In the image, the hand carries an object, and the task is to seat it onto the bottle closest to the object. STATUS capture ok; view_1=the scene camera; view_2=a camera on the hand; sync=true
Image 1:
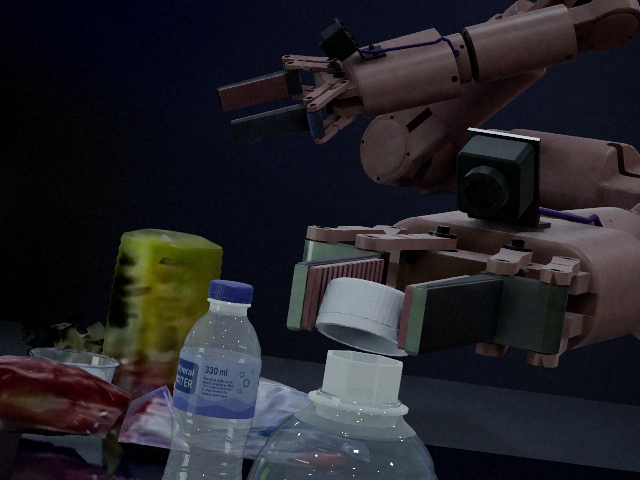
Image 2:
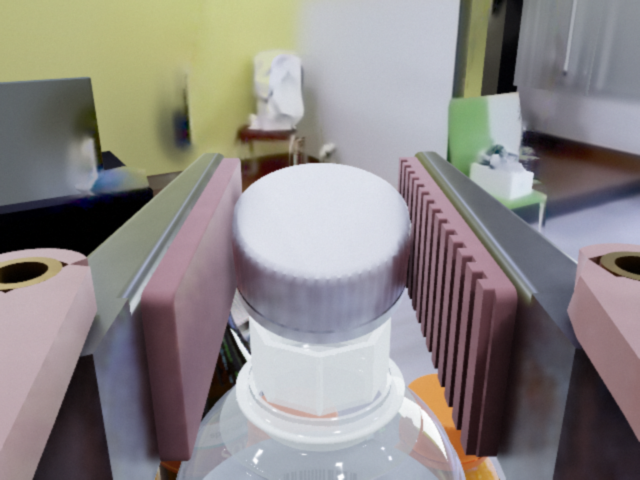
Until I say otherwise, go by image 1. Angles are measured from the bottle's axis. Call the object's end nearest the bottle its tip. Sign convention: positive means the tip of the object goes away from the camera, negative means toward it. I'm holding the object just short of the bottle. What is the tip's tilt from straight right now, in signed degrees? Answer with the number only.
-19
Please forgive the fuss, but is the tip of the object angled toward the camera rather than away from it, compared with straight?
Yes
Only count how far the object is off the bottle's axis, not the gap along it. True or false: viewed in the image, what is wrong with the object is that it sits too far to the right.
False
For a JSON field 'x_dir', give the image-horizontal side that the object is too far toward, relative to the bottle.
left
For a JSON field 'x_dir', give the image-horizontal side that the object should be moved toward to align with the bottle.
right
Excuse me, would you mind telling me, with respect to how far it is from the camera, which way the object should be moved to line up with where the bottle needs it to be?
Farther from the camera
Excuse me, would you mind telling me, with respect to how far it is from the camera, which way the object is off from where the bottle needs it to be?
Too near the camera
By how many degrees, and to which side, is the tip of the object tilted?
7° to the left
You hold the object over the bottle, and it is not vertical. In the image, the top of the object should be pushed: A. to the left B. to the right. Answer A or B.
A
